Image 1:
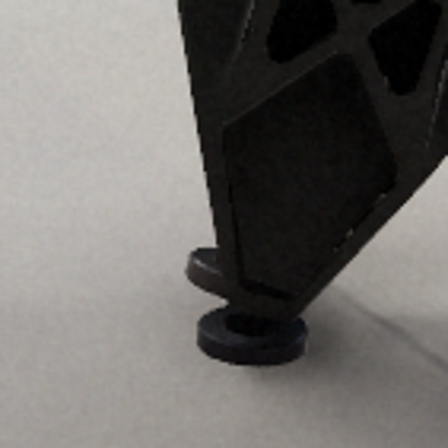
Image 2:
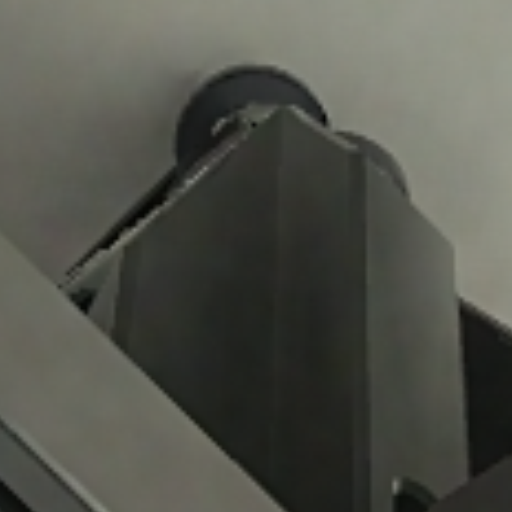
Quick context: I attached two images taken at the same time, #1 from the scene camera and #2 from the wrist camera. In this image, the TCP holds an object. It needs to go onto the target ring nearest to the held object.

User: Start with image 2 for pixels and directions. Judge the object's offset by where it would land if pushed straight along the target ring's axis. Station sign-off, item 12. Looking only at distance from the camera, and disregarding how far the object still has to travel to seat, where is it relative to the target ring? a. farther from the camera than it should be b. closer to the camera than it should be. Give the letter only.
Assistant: a
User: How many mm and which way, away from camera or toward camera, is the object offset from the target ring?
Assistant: 4 mm away from the camera.
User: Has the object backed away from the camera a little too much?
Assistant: Yes
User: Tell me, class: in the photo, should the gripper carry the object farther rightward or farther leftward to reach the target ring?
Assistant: It should carry it farther leftward.
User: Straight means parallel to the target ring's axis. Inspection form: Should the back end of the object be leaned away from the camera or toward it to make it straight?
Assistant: The back end should be leaned 12° toward the camera.
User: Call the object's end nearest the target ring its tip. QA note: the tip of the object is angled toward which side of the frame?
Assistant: Right
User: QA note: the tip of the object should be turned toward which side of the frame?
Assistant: Left
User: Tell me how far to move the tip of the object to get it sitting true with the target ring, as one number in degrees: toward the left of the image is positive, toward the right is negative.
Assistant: 7°
